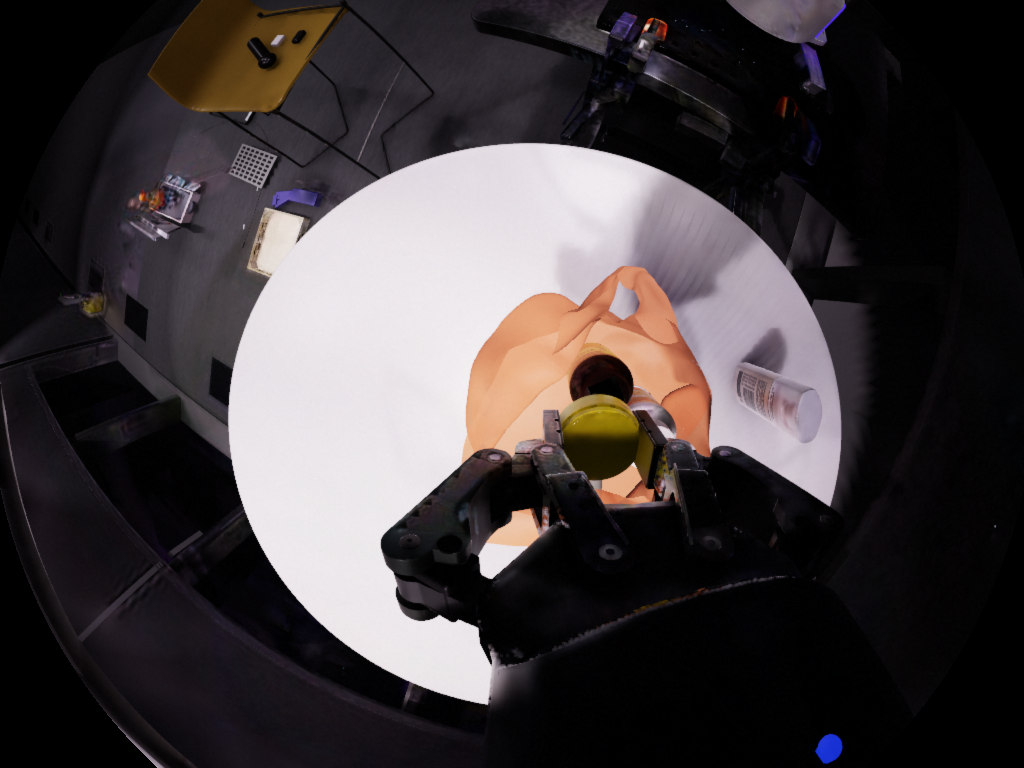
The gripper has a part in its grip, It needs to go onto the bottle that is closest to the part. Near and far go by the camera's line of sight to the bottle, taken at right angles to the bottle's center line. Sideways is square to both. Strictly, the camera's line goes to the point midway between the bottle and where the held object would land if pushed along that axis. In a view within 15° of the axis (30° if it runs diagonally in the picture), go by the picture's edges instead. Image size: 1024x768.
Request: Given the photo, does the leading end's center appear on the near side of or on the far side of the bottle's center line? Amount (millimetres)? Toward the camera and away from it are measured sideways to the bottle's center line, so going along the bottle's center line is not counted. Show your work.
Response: Leading end at [595, 431], bottle at [607, 396]
Gap along the axis ≈ 76.8 mm
Pushed straight on, it lands at [582, 391]
Its miss has a component of 14.2 px to the near side
Scale that way ≈ 1.4 px/mm
Offset = 14.2 / 1.4 = 10.1 mm
Final answer: 10.1 mm to the near side
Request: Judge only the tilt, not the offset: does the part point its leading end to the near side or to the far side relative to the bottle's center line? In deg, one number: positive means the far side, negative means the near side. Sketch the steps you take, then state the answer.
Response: Leading end at [595, 431]
10 mm back along its center line: [598, 443]
If it were straight, that would be at [597, 439]
The difference has a component of 4.2 px to the far side
At about 2.01 px/mm, that's 4.2 / 2.01 = 2.1 mm
Its back end leans asin(2.1 / 10) = 12° that way, so its leading end points to the near side
Final answer: -12
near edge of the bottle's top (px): [598, 375]
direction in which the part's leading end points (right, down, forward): [0.05, -0.43, 0.90]
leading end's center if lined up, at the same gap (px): [629, 437]
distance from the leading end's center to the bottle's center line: 17.3 mm
